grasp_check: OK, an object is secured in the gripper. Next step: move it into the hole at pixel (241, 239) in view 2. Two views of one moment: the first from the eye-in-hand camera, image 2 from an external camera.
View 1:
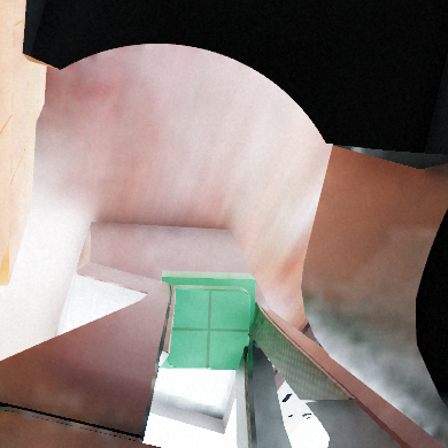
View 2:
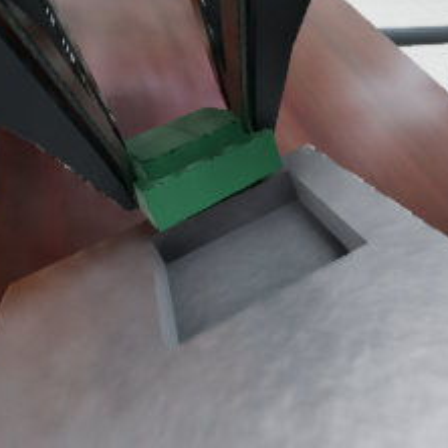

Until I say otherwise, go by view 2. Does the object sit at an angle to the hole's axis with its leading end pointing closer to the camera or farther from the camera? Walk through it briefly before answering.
If it were straight, the object would be seen about 67° from end-on
It's seen about 69° from end-on
Its back end leans 69 - 67 = 2° farther from the camera, so its leading end points closer to the camera
Final answer: Closer

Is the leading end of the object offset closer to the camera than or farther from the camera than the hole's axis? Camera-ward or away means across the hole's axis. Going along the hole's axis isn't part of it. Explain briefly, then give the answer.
View 2: leading end at (199, 180), hole at (241, 239)
View 1: leading end at (204, 314), hole at (191, 378)
Let g be the gap along the axis, d the offset away from view 2's camera, and s the offset to the right in view 2
s ≈ -2.9 mm
In view 2 it looks 17.3 mm out along the axis: 0.84 g + 0.54 d + 0.01 s = 17.3
In view 1 it looks -21.1 mm out along the axis: 0.5 g - 0.83 d + 0.24 s = -21.1
Solving: g = 3.5 mm, d = 26.7 mm
Final answer: Farther

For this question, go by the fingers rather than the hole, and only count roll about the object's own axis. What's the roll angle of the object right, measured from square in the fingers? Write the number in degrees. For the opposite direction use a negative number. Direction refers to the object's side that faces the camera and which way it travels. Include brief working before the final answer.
Across its leading end, its midline runs from (141, 210) to (251, 155)
Square in the fingers, that would run from (139, 205) to (256, 157)
So it's rolled about 12° right
Final answer: 12

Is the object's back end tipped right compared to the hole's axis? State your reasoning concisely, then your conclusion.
Leading end at (199, 180)
10 mm back along its center line: (185, 144)
If it were straight, that would be at (183, 146)
The difference has a component of 2.5 px right
At about 4.21 px/mm, that's 2.5 / 4.21 = 0.6 mm
Its back end leans asin(0.6 / 10) = 3° that way, so its leading end points left
Final answer: Yes

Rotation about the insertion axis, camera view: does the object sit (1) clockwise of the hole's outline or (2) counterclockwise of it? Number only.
2

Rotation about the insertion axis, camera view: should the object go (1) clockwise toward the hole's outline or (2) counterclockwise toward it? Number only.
1
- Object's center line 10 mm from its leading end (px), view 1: (207, 325)
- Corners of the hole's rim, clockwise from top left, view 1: (157, 321), (250, 348), (224, 434), (134, 408)
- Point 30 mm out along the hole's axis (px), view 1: (191, 435)
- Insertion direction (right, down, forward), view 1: [0.06, -0.08, 0.99]
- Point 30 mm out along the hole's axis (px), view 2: (178, 98)
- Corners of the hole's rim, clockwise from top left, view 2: (149, 236), (288, 170), (368, 242), (163, 352)
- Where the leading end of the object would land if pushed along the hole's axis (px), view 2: (205, 192)
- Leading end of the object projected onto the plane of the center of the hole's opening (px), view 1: (204, 311)
